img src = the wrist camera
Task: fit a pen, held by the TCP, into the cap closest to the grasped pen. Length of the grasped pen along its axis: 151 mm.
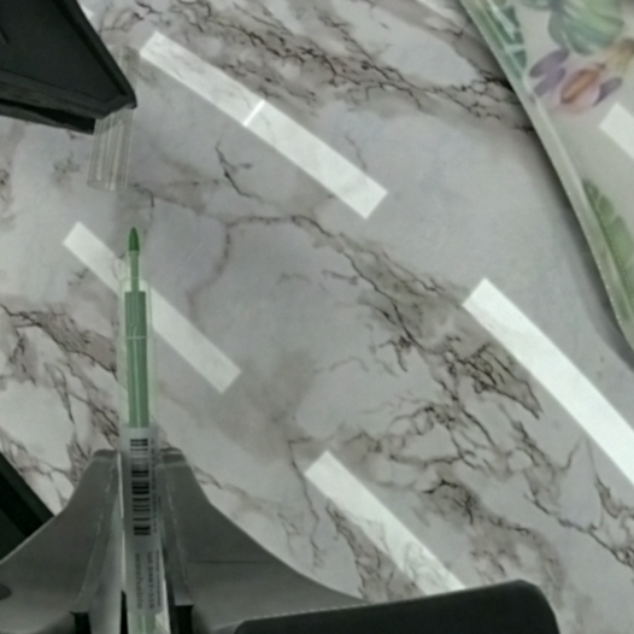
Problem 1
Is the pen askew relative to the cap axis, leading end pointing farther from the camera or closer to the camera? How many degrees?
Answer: 3° closer

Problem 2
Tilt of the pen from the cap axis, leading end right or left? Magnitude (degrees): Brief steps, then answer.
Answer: Leading end at (133, 226)
50 mm back along its center line: (139, 431)
If it were straight, that would be at (111, 432)
The difference has a component of 28.2 px right
At about 4.12 px/mm, that's 28.2 / 4.12 = 6.8 mm
Its back end leans asin(6.8 / 50) = 8° that way, so its leading end points left
So: 8° left

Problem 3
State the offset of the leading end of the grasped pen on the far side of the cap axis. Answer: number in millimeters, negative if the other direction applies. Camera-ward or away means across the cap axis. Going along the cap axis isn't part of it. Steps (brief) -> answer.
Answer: Leading end at (133, 226), cap at (105, 186)
Gap along the axis ≈ 12.4 mm
Pushed straight in, it lands at (139, 178)
Its miss has a component of 11.3 px closer to the camera
Scale that way ≈ 1.13 px/mm
Offset = 11.3 / 1.13 = 10.0 mm
So: -10.0

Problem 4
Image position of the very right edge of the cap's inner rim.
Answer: (122, 187)

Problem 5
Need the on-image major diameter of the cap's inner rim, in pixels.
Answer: 32

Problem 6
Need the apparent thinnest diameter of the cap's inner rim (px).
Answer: 9

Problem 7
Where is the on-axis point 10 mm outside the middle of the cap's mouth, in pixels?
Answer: (101, 222)

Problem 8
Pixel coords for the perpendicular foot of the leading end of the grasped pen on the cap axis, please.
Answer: (100, 231)
